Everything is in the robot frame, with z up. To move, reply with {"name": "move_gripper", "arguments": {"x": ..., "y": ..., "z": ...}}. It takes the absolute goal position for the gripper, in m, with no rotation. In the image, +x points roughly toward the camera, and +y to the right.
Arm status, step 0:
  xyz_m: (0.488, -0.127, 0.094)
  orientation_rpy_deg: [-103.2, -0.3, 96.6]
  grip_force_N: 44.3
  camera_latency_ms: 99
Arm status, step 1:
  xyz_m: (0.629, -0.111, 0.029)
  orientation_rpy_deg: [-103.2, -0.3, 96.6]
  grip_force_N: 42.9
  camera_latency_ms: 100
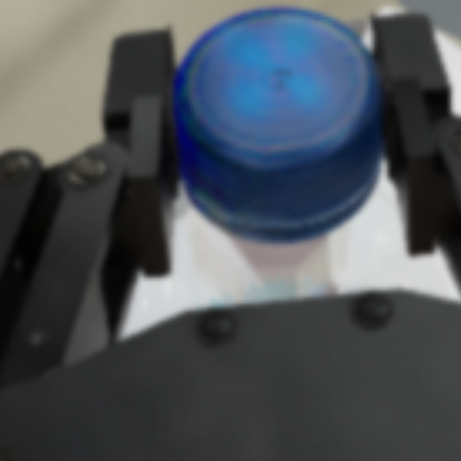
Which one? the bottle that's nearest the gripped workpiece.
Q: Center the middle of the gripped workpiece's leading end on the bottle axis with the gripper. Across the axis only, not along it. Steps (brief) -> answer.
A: Now at (0.629, -0.111, 0.029)
Move by (0.002, -0.002, 0.000)
x: 0.629 + 0.002 = 0.631
y: -0.111 - 0.002 = -0.113
z: 0.029 + 0.000 = 0.029
Answer: {"name": "move_gripper", "arguments": {"x": 0.631, "y": -0.113, "z": 0.029}}
